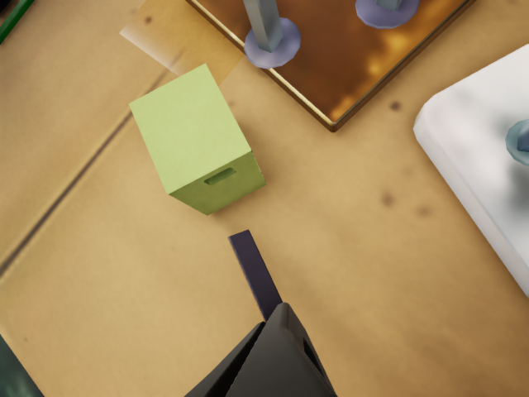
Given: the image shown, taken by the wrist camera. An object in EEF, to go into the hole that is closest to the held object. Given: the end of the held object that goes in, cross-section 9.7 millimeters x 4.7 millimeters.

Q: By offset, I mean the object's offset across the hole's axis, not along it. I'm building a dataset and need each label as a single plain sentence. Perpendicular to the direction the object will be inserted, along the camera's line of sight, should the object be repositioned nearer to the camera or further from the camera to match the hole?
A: It should be repositioned further from the camera.
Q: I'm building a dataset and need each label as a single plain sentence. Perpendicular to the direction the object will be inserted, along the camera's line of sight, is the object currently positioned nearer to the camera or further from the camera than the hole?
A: It is positioned nearer to the camera.
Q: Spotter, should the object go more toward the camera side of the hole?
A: No
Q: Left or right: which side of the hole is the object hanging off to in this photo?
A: left
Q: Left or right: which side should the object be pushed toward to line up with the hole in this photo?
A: right
